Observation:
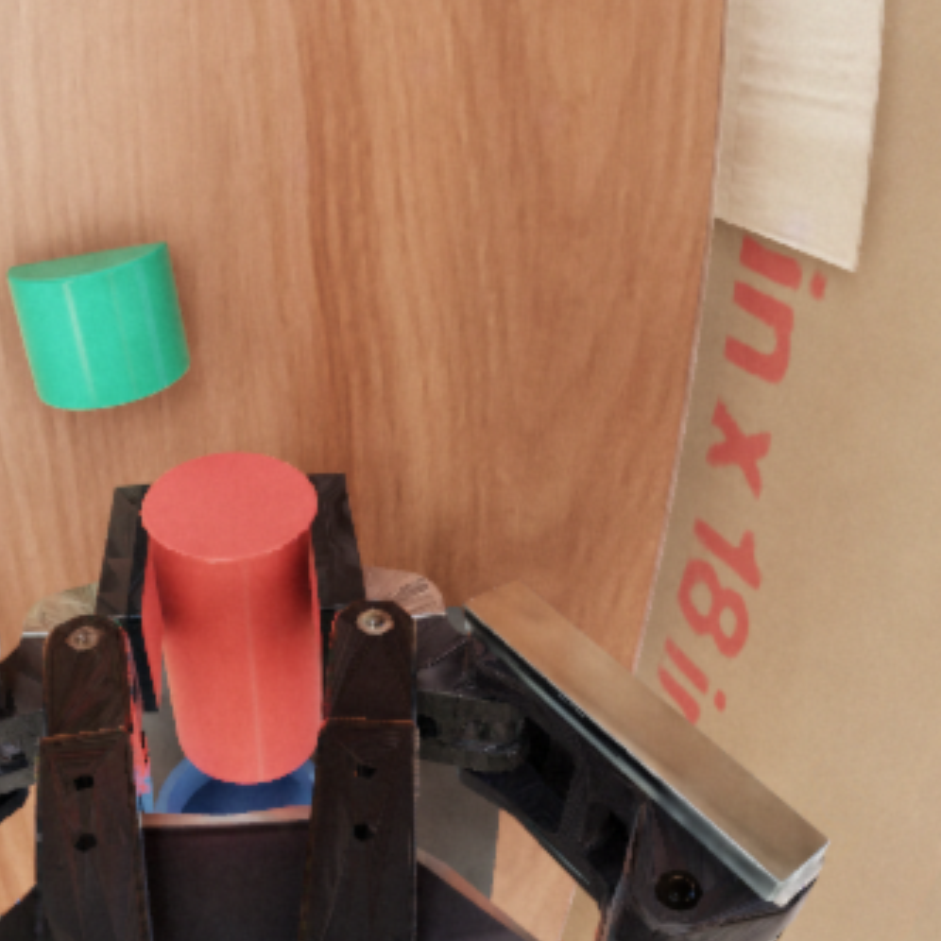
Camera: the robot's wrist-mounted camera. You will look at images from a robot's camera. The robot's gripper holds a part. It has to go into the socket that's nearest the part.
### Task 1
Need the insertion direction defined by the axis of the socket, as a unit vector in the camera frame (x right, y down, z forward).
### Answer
[0.14, 0.76, 0.63]
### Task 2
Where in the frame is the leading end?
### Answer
(249, 727)
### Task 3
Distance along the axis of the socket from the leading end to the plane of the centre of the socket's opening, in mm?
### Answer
2.5 mm
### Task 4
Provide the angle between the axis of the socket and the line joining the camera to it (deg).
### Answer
28.0
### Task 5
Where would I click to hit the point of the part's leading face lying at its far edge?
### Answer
(233, 677)
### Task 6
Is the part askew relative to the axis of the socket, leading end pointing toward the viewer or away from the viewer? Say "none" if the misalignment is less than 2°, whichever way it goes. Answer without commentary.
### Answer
Toward
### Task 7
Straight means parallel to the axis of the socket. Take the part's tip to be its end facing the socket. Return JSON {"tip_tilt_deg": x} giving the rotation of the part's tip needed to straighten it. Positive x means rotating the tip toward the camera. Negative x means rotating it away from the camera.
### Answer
{"tip_tilt_deg": -5.8}
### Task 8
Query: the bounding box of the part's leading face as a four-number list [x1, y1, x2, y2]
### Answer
[178, 675, 321, 785]
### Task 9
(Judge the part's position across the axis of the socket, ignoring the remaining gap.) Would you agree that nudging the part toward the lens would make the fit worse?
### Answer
No
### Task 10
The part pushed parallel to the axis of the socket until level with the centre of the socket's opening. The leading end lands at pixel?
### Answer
(251, 733)
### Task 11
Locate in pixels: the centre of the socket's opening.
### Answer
(241, 809)
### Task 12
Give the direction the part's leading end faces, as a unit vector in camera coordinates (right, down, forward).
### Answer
[0.06, 0.84, 0.54]
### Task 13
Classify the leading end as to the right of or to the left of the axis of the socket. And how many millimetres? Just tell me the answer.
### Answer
6.3 mm right
